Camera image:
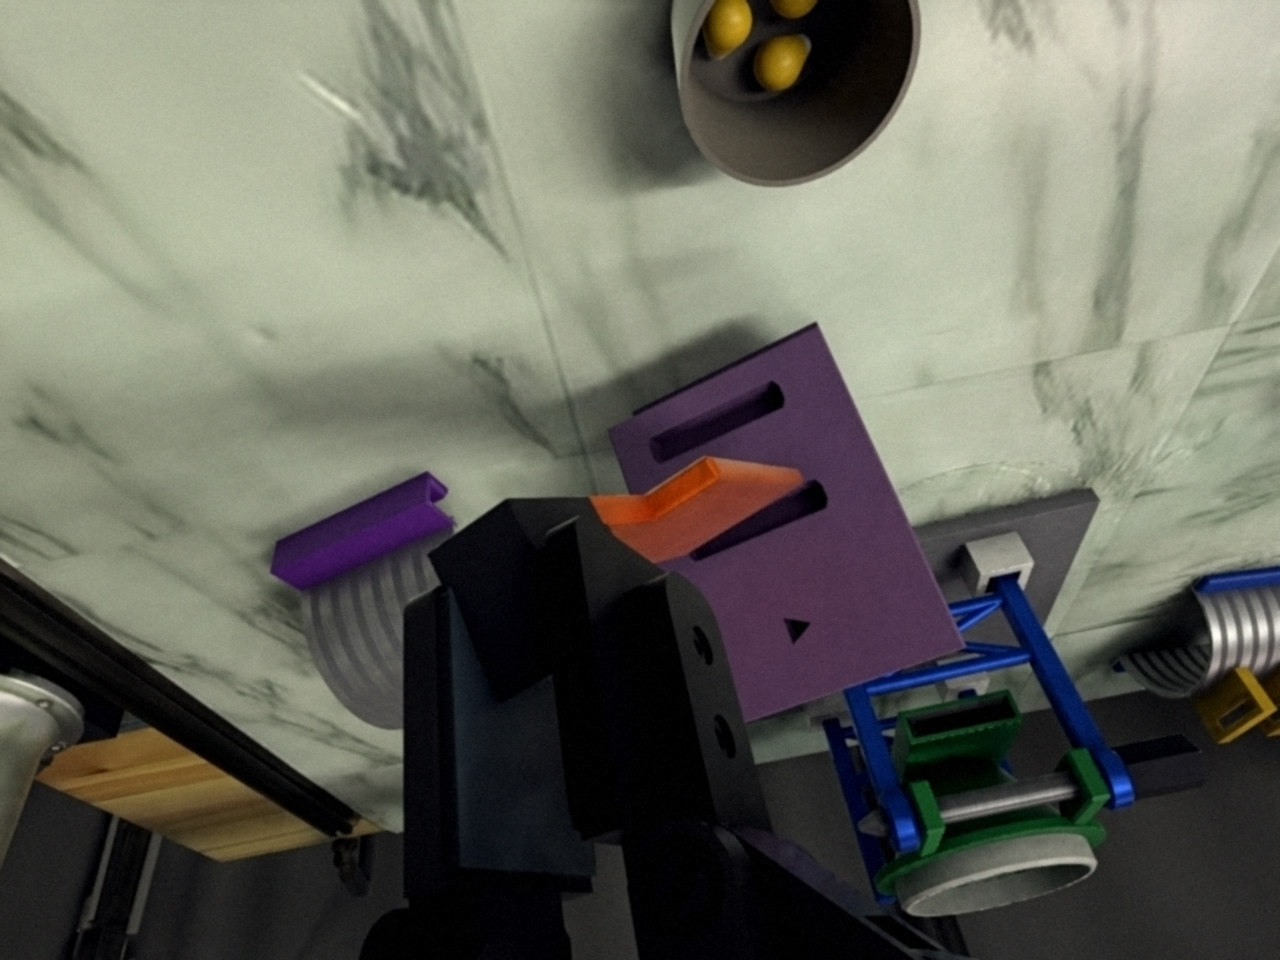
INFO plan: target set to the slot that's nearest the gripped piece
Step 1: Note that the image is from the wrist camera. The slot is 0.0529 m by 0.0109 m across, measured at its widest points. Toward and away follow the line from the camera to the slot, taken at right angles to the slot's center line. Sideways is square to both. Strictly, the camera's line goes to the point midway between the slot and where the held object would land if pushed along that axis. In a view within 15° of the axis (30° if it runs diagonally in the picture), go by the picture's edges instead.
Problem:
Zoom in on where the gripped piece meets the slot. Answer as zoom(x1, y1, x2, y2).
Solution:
zoom(400, 130, 970, 700)
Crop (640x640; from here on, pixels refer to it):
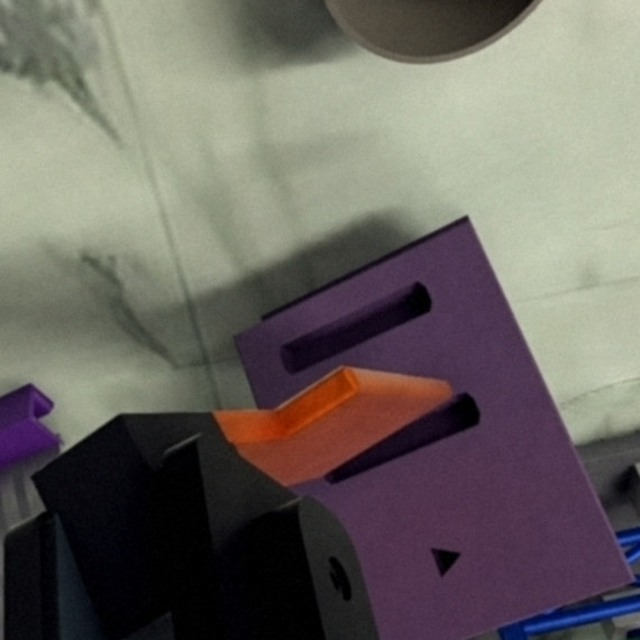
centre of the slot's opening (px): (396, 439)
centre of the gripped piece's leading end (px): (379, 429)
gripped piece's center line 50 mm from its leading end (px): (327, 435)
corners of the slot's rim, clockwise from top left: (315, 455), (469, 389), (483, 421), (327, 486)
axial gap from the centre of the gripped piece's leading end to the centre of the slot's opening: 20 mm
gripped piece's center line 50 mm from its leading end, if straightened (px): (324, 401)
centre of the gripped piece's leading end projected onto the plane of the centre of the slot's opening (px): (396, 438)
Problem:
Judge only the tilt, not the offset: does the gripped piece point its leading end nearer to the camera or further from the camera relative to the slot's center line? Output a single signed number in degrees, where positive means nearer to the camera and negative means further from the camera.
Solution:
-5
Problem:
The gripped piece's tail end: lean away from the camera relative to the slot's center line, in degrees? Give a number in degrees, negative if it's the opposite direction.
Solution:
-5
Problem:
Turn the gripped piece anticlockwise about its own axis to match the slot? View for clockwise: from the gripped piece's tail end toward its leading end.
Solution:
no
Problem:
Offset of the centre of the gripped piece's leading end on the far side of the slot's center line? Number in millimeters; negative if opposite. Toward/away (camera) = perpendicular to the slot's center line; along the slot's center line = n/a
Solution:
0
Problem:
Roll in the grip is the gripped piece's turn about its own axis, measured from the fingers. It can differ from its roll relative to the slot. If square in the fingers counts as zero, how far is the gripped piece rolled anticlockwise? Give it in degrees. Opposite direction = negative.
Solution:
7
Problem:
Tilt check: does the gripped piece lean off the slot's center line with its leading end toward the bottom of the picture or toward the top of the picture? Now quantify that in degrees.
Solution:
up, 8°
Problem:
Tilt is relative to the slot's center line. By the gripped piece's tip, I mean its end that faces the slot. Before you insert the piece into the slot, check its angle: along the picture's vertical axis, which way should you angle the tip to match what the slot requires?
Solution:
Down
